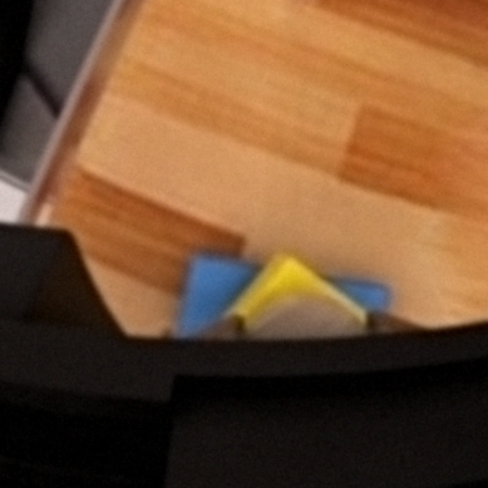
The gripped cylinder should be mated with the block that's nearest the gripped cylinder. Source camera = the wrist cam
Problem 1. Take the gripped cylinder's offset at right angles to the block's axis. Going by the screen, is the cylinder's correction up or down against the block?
The correction is up on the screen.

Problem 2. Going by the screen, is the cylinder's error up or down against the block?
The error is down on the screen.

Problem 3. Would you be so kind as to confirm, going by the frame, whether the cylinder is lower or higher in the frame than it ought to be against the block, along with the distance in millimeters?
Lower, 2.8 mm

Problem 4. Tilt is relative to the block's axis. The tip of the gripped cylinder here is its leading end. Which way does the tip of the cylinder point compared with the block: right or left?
Right

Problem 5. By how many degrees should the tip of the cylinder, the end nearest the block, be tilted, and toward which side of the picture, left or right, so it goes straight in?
7° to the left
